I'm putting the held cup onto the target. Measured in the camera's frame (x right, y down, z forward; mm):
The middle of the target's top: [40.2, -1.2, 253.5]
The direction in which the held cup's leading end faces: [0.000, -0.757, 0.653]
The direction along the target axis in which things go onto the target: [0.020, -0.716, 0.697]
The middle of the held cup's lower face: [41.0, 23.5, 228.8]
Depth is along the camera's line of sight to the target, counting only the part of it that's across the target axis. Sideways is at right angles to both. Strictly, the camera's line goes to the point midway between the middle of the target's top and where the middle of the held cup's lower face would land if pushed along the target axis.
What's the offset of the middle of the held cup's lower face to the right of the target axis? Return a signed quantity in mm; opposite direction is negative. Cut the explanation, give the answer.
1.6
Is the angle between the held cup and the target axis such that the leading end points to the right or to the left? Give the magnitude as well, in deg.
0°
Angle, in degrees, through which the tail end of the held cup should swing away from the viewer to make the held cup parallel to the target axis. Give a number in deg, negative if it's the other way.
-4
